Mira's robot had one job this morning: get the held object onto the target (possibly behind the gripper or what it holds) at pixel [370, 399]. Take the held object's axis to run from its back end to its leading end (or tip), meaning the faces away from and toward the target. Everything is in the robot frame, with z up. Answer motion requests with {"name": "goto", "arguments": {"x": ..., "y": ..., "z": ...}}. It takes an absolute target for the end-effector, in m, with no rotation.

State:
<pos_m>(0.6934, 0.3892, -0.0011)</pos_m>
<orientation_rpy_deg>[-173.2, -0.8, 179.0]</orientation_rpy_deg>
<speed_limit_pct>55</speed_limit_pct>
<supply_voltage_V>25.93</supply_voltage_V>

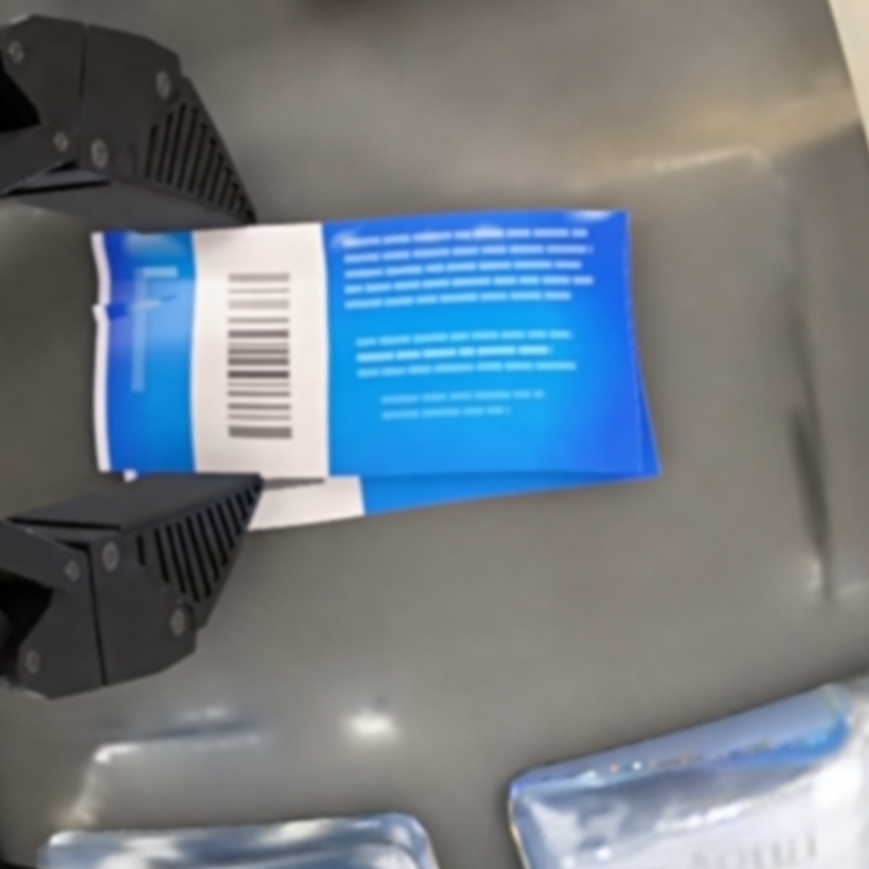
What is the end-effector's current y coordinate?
0.3892 m
